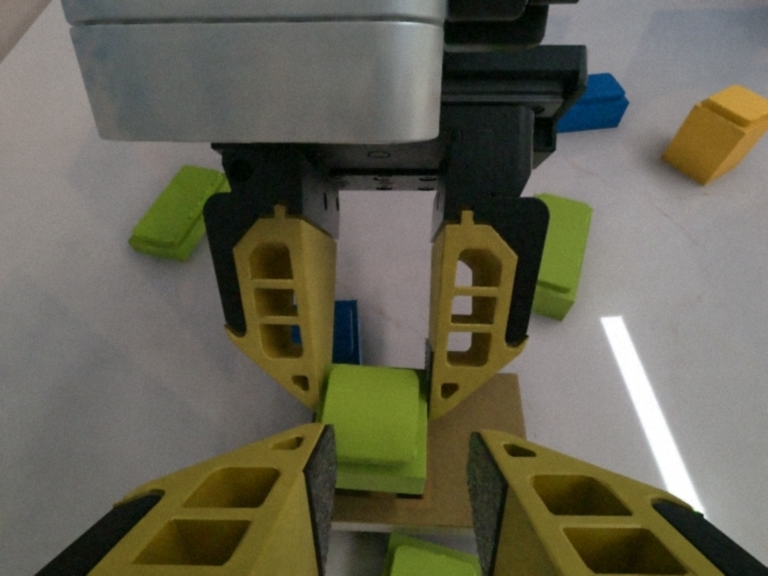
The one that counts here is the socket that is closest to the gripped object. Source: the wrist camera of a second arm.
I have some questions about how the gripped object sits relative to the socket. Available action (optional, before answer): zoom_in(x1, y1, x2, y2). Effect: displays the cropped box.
zoom_in(300, 360, 470, 530)
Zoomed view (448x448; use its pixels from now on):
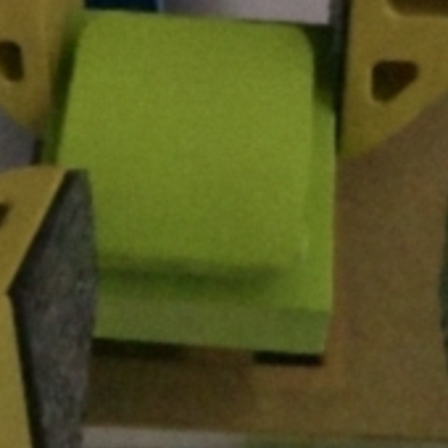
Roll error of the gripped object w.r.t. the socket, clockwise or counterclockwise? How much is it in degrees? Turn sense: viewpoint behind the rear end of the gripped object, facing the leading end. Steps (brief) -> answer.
Across its leading end, its midline runs from [67, 195] to [325, 213]
Matched to the socket, that would run from [67, 199] to [325, 208]
So it's rolled about 2° clockwise
Final answer: Clockwise, 2°
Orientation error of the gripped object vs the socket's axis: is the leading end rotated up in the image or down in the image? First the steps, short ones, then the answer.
Leading end at [195, 204]
20 mm back along its center line: [187, 143]
If it were straight, that would be at [187, 156]
The difference has a component of 12.8 px up in the image
At about 9.25 px/mm, that's 12.8 / 9.25 = 1.4 mm
Its rear end leans asin(1.4 / 20) = 4° that way, so its leading end points down in the image
Final answer: Down
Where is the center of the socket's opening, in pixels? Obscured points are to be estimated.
[199, 224]
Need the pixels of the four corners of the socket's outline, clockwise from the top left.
[89, 98], [323, 106], [325, 367], [61, 356]
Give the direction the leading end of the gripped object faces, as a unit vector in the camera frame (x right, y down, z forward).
[0.02, 0.61, 0.79]
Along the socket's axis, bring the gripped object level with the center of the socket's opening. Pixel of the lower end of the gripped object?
[198, 224]
